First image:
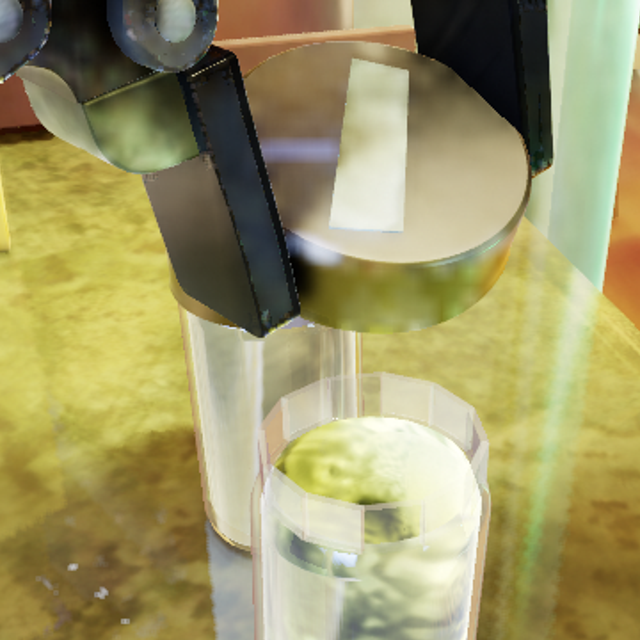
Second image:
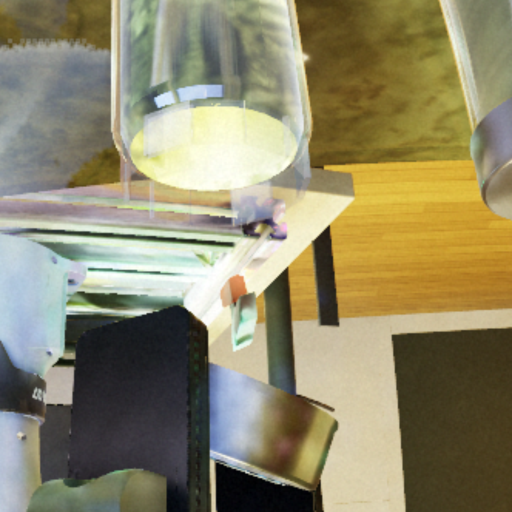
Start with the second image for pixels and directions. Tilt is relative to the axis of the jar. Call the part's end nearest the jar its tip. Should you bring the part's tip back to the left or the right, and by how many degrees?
The left, 22°
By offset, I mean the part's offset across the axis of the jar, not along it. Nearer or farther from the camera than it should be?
nearer
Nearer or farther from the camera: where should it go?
farther
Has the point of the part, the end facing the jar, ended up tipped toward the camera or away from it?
Toward the camera
